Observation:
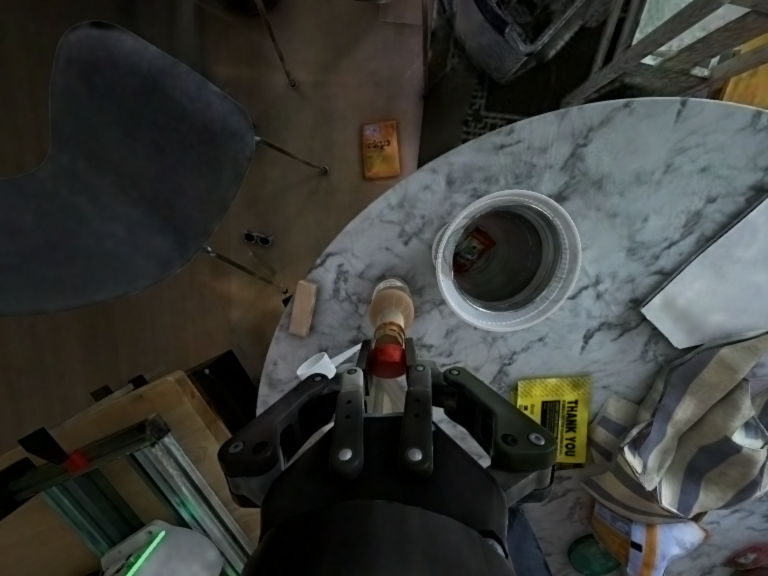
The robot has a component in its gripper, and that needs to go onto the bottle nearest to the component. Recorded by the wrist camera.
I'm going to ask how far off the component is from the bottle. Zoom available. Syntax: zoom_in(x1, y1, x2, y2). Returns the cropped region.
zoom_in(340, 290, 440, 390)
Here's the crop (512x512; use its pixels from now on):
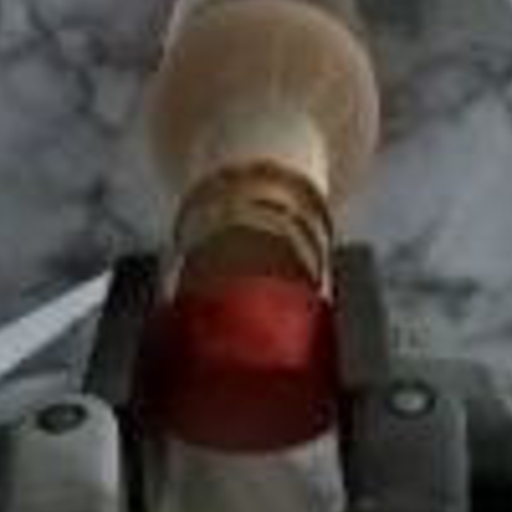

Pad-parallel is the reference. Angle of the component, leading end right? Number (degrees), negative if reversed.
2

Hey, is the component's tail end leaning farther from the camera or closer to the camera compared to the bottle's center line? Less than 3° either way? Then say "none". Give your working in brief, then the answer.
Leading end at (245, 326)
10 mm back along its center line: (244, 393)
If it were straight, that would be at (243, 362)
The difference has a component of 36.1 px farther from the camera
At about 6.98 px/mm, that's 36.1 / 6.98 = 5.2 mm
Its tail end leans asin(5.2 / 10) = 31° that way, so its leading end points closer to the camera
Final answer: farther

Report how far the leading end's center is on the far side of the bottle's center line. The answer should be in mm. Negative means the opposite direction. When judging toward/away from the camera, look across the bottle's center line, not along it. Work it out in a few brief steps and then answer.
Leading end at (245, 326), bottle at (244, 291)
Gap along the axis ≈ 13.1 mm
Pushed straight on, it lands at (248, 284)
Its miss has a component of 6.6 px closer to the camera
Scale that way ≈ 6.32 px/mm
Offset = 6.6 / 6.32 = 1.0 mm
Final answer: -1.0
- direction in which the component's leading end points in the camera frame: [0.03, -0.69, 0.72]
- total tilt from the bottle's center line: 31°
